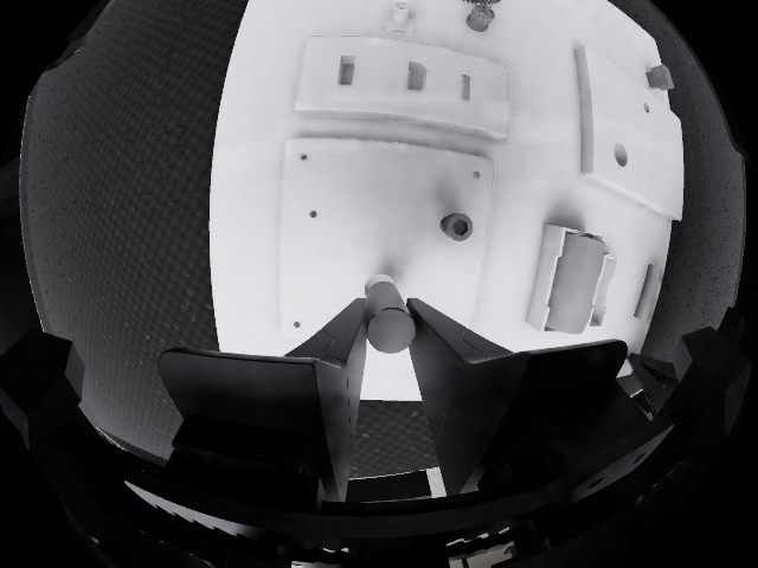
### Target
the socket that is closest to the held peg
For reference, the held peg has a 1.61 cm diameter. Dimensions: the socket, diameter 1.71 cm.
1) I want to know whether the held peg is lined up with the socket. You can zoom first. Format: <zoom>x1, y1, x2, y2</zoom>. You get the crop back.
<zoom>330, 250, 450, 370</zoom>
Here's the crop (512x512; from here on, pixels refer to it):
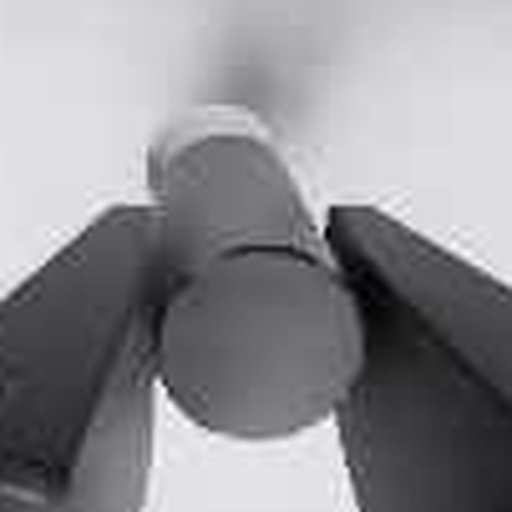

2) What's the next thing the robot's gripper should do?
Tilt the held peg's tail end 5° away from the viewer, pivoting on its leading end. Move the held peg 0.5 mm toward the viewer. Then slide it straight in.
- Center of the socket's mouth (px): (215, 171)
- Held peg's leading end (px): (225, 200)
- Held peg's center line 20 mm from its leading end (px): (236, 246)
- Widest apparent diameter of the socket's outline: 139 px
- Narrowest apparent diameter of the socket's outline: 131 px
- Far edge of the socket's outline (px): (229, 234)
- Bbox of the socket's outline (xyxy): [147, 104, 284, 235]
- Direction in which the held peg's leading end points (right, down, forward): [-0.04, -0.18, 0.98]
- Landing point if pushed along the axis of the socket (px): (219, 174)
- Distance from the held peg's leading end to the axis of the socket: 0.6 mm
